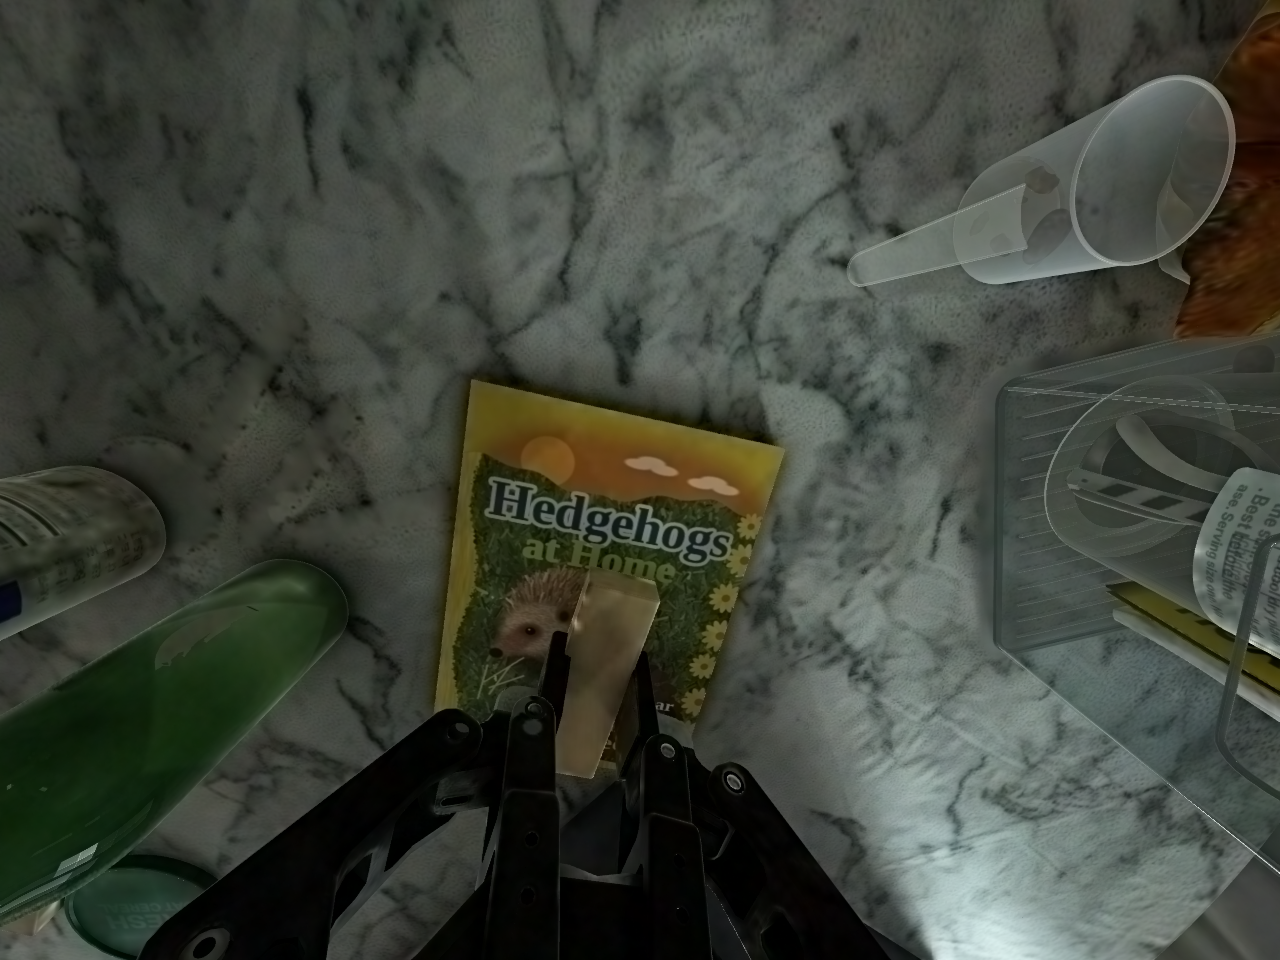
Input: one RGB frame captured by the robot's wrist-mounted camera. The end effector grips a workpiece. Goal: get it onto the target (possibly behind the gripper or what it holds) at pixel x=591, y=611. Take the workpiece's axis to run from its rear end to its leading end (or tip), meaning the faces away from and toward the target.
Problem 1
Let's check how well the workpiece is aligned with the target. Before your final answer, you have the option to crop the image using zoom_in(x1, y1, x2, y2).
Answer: zoom_in(160, 210, 910, 960)
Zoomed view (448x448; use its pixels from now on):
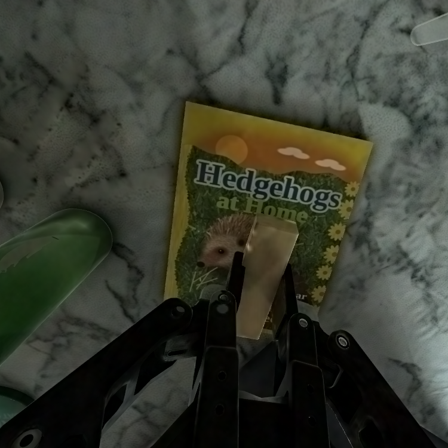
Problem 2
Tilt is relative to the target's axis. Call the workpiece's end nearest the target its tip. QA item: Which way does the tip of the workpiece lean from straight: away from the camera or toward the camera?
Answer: The tip leans 4° away from the camera.
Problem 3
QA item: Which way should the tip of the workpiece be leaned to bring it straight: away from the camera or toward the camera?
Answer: The tip should be leaned 4° toward the camera.
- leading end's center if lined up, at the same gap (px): [254, 272]
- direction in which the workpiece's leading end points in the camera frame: [-0.09, -0.23, 0.97]
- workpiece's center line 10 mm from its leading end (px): [257, 279]
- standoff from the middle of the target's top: 35.6 mm
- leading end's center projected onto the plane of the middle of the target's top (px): [260, 236]
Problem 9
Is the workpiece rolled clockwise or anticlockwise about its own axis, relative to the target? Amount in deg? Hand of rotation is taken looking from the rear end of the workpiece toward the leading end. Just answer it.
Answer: clockwise, 7°
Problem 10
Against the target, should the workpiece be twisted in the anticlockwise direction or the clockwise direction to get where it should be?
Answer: anticlockwise
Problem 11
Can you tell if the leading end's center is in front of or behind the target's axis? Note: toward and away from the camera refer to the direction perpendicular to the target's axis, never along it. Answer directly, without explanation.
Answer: in front
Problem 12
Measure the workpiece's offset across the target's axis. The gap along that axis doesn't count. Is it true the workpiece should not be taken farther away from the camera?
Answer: No
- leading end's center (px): [258, 268]
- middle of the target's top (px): [257, 239]
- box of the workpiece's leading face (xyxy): [222, 210, 296, 320]
